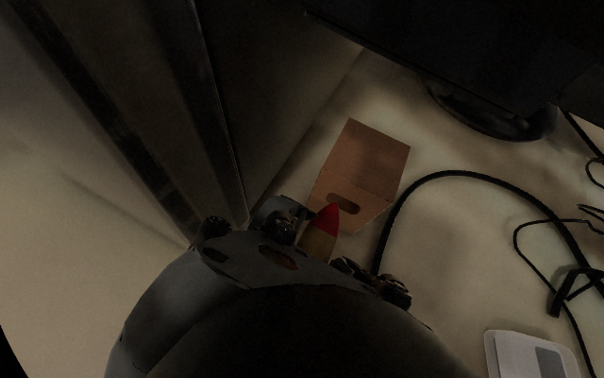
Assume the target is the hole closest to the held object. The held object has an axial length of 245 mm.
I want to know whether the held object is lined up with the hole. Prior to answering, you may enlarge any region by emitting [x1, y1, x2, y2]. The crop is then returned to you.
[250, 120, 410, 280]
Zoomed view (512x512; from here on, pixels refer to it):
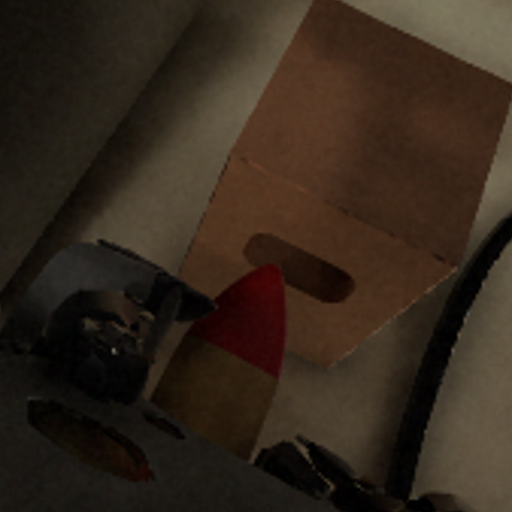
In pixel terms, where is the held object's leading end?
[273, 266]
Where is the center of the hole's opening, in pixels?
[297, 269]
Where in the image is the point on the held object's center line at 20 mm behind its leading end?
[238, 342]
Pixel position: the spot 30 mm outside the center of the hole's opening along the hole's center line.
[253, 368]
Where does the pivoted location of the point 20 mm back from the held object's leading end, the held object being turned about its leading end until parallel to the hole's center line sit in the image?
[239, 339]
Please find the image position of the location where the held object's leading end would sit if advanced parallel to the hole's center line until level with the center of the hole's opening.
[292, 225]
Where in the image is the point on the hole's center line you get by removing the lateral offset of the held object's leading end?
[280, 308]
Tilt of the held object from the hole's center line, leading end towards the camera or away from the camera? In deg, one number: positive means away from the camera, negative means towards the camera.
-6.3
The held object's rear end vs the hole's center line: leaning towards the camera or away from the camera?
away
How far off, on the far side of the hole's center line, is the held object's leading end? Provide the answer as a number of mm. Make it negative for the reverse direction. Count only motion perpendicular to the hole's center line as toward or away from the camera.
-18.6
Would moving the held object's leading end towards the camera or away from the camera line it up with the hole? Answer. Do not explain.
away
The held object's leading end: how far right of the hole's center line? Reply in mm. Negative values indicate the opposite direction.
-5.7
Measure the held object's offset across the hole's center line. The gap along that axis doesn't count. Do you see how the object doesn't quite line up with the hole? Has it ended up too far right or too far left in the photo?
It's ended up too far left.
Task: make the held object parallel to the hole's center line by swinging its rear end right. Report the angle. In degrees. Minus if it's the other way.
0.1
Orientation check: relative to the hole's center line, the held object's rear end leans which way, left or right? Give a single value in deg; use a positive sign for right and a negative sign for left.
-0.1
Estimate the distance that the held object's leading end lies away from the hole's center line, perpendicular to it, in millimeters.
19.4
